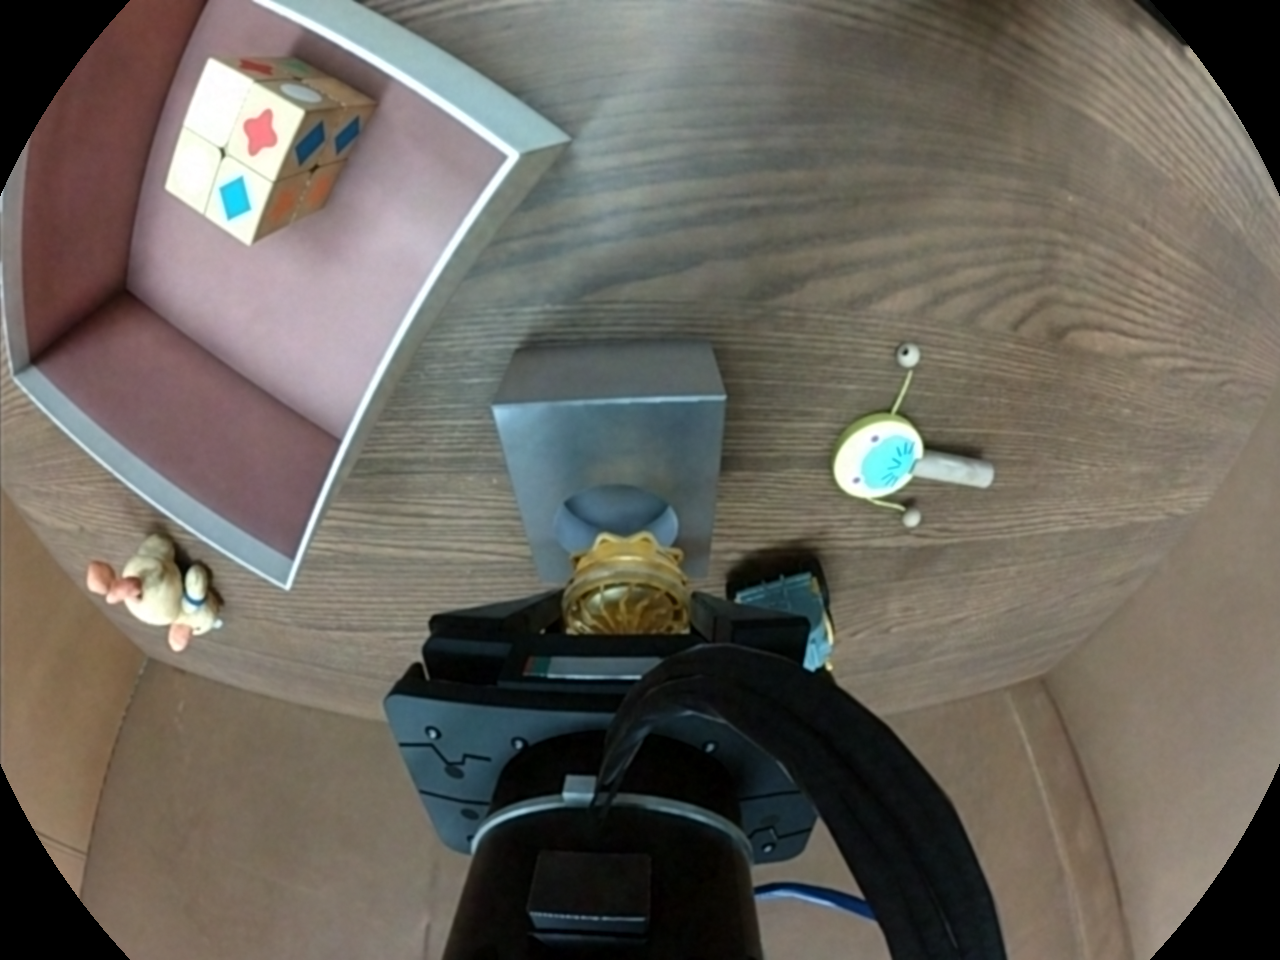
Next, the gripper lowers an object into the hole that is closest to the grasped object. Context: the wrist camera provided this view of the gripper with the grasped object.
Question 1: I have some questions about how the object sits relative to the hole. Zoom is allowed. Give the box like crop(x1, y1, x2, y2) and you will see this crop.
crop(510, 480, 730, 700)
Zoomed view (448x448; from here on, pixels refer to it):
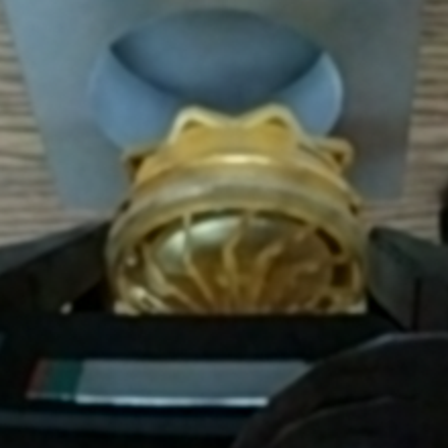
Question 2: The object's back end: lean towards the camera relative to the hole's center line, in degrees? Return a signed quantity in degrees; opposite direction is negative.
5
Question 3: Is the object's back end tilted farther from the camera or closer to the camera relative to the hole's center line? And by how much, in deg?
closer, 5°
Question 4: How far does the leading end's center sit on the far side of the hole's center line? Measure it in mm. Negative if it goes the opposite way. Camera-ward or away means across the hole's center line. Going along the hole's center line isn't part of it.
9.7
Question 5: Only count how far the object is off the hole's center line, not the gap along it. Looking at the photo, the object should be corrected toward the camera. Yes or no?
Yes
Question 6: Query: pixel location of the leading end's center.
(240, 190)
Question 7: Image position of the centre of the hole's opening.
(215, 101)
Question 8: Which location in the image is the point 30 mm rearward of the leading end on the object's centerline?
(239, 309)
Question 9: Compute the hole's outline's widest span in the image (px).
252 px
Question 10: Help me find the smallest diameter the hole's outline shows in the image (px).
170 px
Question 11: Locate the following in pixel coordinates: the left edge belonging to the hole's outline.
(88, 98)
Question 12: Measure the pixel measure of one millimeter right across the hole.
4.8
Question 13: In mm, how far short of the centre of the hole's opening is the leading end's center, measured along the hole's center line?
16.0 mm
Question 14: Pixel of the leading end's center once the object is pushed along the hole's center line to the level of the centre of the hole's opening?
(240, 131)
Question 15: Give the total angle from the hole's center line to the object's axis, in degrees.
5°
